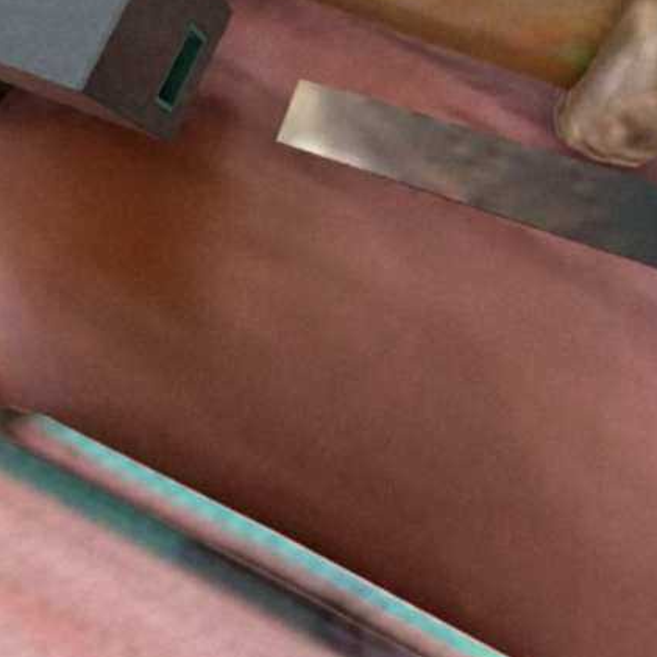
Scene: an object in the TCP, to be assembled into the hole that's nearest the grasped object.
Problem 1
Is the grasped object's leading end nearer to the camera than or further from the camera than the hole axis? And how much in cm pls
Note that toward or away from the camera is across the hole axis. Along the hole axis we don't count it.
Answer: 0.2 cm further
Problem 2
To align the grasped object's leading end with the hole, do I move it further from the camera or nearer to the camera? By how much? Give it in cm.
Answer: 0.2 cm nearer
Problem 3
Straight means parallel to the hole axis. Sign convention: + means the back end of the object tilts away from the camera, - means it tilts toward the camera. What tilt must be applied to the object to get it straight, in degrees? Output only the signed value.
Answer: -1.5
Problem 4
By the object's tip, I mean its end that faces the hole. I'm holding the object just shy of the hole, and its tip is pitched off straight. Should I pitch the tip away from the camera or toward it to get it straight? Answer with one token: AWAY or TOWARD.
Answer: AWAY
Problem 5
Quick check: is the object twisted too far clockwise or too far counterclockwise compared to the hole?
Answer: counterclockwise
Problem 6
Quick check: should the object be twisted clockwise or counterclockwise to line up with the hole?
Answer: clockwise
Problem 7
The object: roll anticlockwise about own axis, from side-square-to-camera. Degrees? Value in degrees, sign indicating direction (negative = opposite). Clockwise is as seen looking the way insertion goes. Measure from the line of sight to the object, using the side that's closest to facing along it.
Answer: -8.5
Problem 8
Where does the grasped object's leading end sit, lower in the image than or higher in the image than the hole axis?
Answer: Lower
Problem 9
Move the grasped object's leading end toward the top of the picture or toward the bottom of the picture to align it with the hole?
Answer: Up
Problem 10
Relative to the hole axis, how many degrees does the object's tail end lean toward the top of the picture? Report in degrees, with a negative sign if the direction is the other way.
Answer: 0.6
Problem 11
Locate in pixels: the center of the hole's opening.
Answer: (181, 68)
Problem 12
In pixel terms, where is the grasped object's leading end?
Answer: (288, 110)
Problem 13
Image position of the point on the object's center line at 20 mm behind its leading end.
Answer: (438, 157)
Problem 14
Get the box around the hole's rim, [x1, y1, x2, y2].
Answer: [157, 28, 203, 106]
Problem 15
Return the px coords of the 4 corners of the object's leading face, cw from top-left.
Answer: (299, 78), (301, 80), (278, 141), (275, 140)
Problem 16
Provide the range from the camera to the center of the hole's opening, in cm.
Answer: 8.3 cm
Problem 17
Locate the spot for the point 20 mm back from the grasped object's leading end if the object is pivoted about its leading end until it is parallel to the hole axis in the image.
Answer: (437, 158)
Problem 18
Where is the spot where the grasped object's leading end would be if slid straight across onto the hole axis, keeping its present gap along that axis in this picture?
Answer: (283, 101)
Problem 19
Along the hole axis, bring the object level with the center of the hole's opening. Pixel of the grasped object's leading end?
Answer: (188, 77)
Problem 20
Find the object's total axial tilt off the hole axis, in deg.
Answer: 1.6
